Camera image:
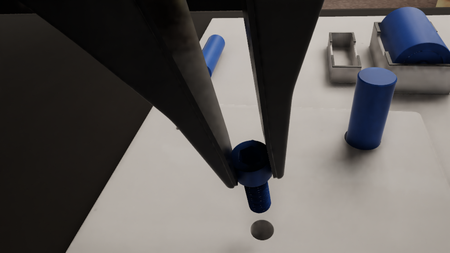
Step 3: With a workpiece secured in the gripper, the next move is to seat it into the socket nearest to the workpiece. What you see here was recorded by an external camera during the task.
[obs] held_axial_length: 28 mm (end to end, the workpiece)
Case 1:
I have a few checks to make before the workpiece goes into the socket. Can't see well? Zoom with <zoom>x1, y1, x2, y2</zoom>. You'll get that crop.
<zoom>190, 103, 340, 253</zoom>
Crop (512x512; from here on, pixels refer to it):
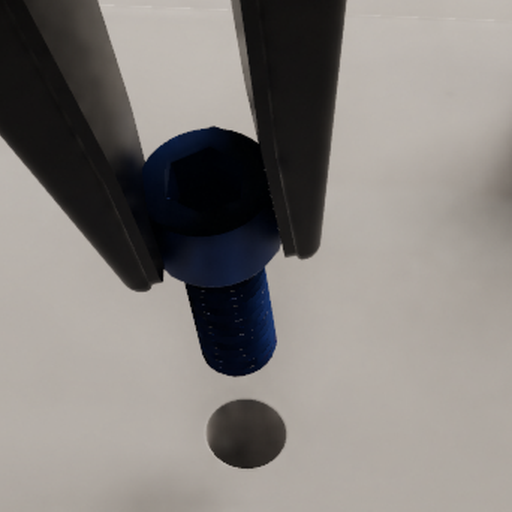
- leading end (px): (239, 345)
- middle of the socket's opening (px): (245, 432)
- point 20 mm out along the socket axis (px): (241, 320)
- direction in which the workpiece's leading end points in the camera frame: [0.18, 0.69, 0.71]
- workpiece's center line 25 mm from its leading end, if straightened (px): (232, 175)
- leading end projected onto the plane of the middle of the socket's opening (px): (242, 432)
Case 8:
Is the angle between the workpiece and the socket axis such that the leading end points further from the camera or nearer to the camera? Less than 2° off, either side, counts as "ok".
further
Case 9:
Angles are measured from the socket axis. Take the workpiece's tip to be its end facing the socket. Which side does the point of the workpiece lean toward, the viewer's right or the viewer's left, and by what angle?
The viewer's right, 5°
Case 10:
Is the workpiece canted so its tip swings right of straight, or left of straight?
Right
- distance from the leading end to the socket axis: 0.4 mm
